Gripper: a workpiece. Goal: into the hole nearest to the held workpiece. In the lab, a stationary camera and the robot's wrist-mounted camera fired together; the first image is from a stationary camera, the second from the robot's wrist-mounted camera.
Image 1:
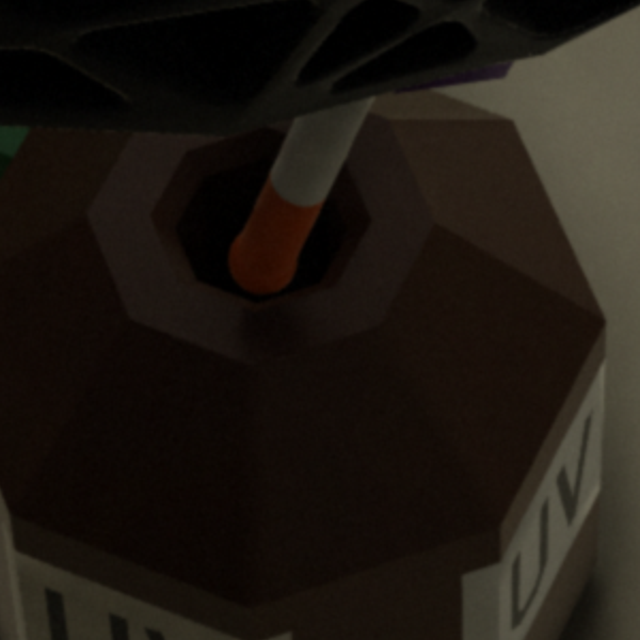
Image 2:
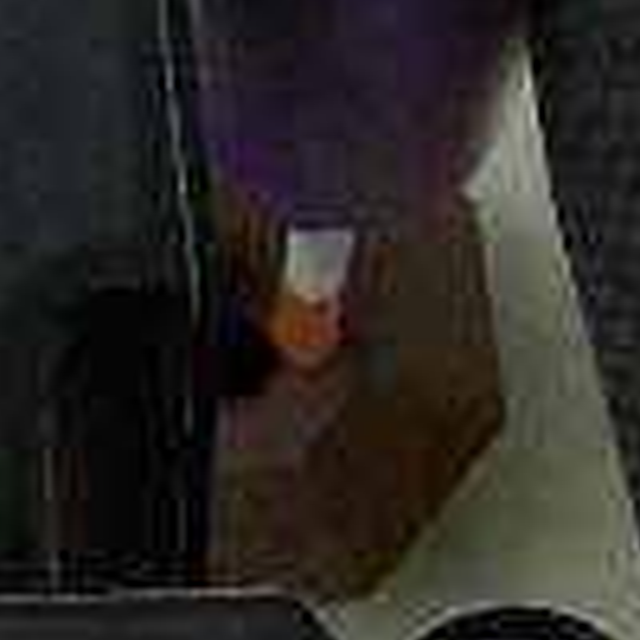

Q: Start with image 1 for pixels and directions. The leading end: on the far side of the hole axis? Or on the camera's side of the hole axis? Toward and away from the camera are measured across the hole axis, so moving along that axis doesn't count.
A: Camera's side
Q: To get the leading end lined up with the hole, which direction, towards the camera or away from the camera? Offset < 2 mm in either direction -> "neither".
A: Away
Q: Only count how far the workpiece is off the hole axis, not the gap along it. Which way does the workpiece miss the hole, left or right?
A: left
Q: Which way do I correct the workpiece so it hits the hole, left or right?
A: right
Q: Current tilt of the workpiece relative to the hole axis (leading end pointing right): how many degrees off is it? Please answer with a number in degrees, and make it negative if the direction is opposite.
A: -16
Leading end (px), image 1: (254, 278)
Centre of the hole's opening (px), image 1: (260, 218)
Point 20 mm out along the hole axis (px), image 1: (250, 48)
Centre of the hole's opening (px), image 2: (219, 324)
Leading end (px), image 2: (302, 343)
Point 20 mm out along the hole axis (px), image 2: (210, 281)
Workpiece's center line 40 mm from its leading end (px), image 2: (350, 55)
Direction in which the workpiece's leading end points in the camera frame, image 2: [-0.02, 0.58, 0.81]
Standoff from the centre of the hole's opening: 2.5 mm
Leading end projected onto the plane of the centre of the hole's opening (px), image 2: (302, 348)
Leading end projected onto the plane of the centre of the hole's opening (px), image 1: (255, 298)
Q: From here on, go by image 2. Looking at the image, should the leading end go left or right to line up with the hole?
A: Left
